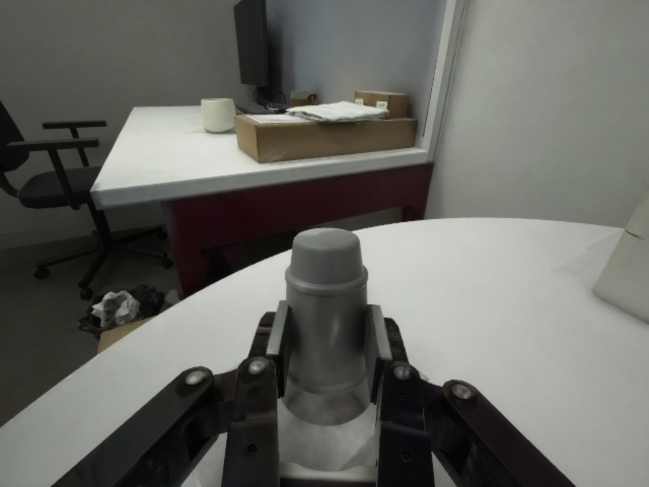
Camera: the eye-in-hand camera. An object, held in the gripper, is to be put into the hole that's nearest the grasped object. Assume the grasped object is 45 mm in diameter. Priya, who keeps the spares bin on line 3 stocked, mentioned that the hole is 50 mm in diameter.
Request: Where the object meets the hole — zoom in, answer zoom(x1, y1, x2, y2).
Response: zoom(200, 217, 470, 487)
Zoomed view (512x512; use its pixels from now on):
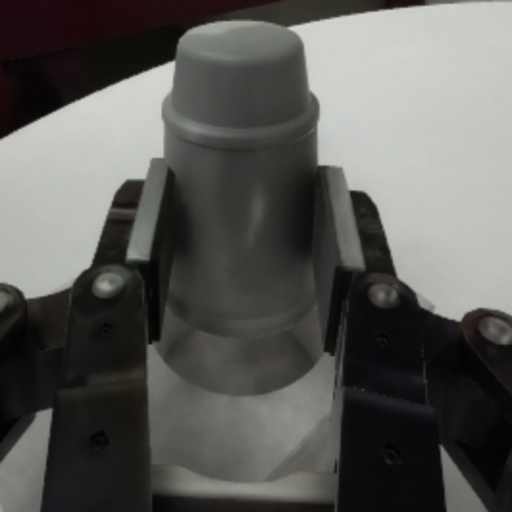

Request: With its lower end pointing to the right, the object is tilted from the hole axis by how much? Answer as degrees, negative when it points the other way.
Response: +0.6

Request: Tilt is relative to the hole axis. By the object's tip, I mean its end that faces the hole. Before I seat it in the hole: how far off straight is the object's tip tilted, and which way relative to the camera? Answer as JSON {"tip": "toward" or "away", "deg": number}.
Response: {"tip": "toward", "deg": 9.2}

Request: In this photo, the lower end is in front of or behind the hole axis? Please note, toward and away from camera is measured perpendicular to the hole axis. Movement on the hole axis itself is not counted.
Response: Behind

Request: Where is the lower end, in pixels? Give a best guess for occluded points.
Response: (240, 275)

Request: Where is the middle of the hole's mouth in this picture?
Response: (240, 302)

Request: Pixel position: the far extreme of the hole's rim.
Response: (242, 232)

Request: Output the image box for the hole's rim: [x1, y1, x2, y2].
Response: [145, 232, 333, 395]

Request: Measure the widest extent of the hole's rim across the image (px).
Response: 188

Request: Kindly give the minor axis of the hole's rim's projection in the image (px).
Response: 163

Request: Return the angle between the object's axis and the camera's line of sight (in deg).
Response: 49.3

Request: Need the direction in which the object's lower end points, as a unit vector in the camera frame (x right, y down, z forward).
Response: [-0.01, 0.94, 0.33]

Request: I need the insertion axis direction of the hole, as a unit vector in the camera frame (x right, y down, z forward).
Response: [-0.02, 0.88, 0.48]

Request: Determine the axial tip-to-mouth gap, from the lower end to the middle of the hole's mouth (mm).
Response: 5.5

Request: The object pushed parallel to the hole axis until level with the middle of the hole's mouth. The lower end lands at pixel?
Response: (240, 289)

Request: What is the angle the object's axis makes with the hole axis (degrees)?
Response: 9.2
